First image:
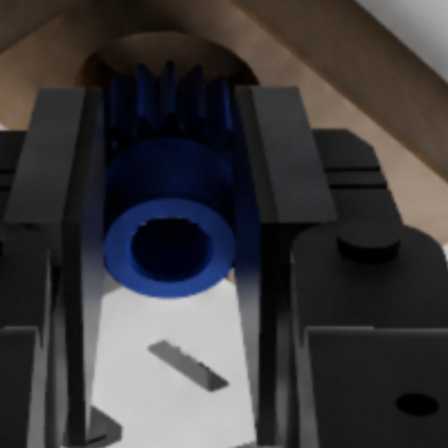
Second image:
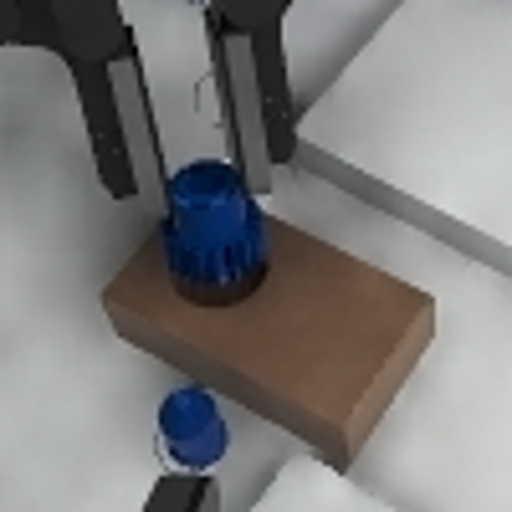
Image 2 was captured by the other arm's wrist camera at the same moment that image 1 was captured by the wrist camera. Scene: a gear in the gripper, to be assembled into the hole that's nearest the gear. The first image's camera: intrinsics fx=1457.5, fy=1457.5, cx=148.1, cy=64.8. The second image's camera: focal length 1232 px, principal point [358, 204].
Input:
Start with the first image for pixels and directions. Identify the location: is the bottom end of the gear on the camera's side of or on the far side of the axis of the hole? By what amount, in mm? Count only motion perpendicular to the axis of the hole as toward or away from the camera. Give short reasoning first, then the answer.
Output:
The first image: leading end at [166, 137], hole at [167, 98]
The second image: leading end at [215, 251], hole at [218, 263]
Let g be the gap along the axis, d the offset away from the first image's camera, and s the offset to the right in the first image
s ≈ 0.2 mm
In the first image it looks 4.7 mm out along the axis: 0.75 g + 0.67 d = 4.7
In the second image it looks 2.8 mm out along the axis: 0.55 g - 0.83 d - 0.06 s = 2.8
Solving: g = 5.8 mm, d = 0.5 mm
=> 0.5 mm to the far side
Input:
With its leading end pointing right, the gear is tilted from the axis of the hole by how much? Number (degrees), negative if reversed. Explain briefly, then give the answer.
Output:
Leading end at [166, 137]
20 mm back along its center line: [169, 246]
If it were straight, that would be at [155, 274]
The difference has a component of 11.7 px right
At about 9.1 px/mm, that's 11.7 / 9.1 = 1.3 mm
Its tail end leans asin(1.3 / 20) = 4° that way, so its leading end points left
=> -4
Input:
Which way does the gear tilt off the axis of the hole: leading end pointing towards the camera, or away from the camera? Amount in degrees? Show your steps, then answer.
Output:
If it were straight, the gear would be seen about 50° from end-on
It's seen about 37° from end-on
Its tail end leans 50 - 37 = 13° towards the camera, so its leading end points away from the camera
=> 13° away
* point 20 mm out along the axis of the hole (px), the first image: [157, 229]
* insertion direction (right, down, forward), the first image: [0.07, -0.73, 0.68]
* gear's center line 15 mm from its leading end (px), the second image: [207, 201]
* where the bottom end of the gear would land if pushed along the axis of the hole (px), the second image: [219, 265]
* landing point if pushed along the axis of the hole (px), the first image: [168, 101]
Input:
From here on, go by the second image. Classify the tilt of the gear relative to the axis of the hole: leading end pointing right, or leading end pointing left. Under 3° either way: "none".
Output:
left
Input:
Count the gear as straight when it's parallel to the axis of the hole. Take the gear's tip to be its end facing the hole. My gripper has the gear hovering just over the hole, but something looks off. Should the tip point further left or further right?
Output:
Further right.
